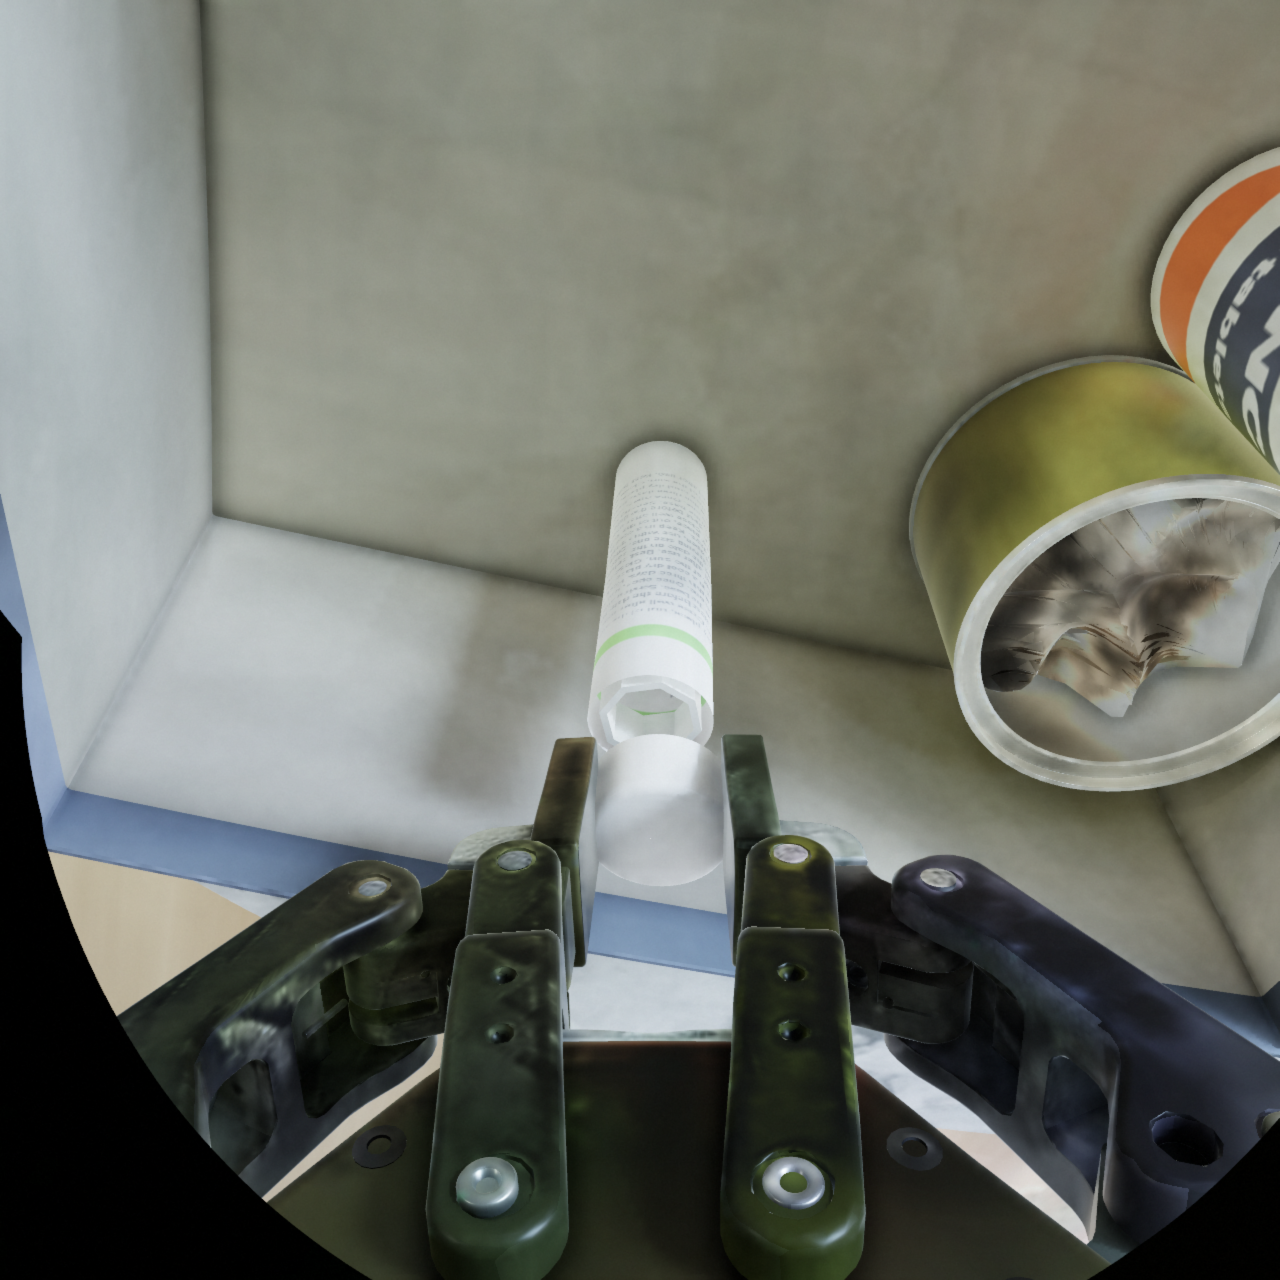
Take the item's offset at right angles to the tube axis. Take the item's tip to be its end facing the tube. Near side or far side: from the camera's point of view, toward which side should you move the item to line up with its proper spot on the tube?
Near side
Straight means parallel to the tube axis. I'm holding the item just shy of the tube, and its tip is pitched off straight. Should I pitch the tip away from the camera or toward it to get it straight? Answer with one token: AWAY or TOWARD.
TOWARD
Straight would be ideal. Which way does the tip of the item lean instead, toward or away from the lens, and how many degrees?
Away from the lens, 4.9°
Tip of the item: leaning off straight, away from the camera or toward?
Away
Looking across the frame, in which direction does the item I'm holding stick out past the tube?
To the right.
